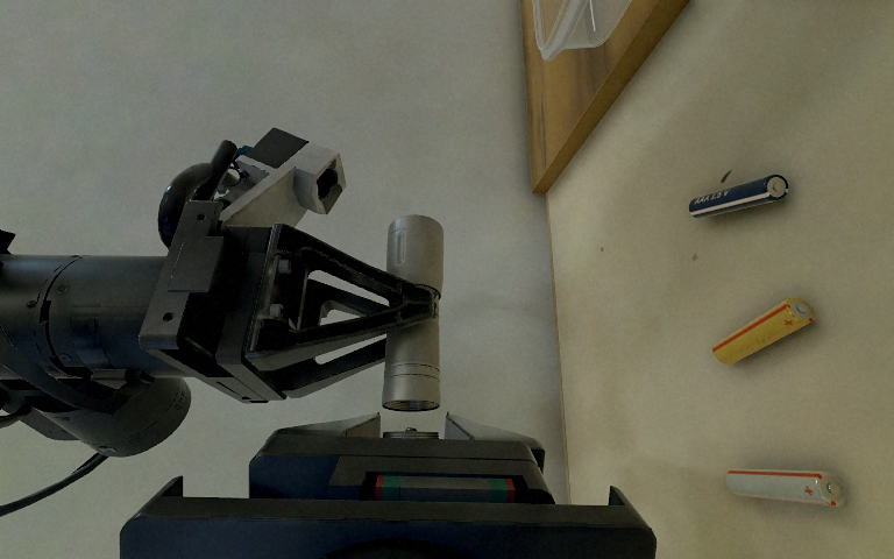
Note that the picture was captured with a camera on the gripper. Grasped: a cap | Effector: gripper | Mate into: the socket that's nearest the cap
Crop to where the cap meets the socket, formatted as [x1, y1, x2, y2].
[340, 350, 460, 470]
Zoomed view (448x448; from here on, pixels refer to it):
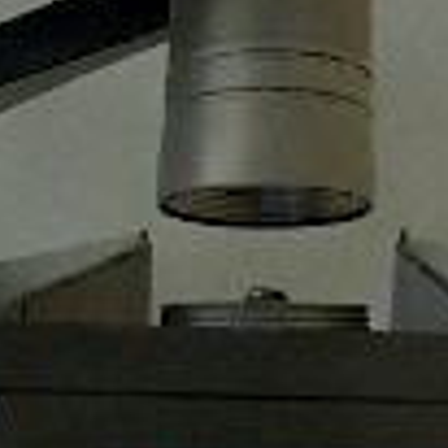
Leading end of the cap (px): [266, 286]
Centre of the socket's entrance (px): [266, 208]
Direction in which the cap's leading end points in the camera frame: [0.00, -0.93, 0.38]
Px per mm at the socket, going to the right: 8.3
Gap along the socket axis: 10.0 mm
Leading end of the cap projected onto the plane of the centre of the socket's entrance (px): [269, 196]
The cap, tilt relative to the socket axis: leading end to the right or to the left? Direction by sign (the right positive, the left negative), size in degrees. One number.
1
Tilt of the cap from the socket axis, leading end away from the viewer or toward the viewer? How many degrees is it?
Toward, 7°
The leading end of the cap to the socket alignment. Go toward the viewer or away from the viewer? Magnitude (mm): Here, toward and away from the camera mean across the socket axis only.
Hard to tell from this view: somewhere between 5.0 mm away and 16.0 mm away. A closer look or another angle would help.
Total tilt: 7°
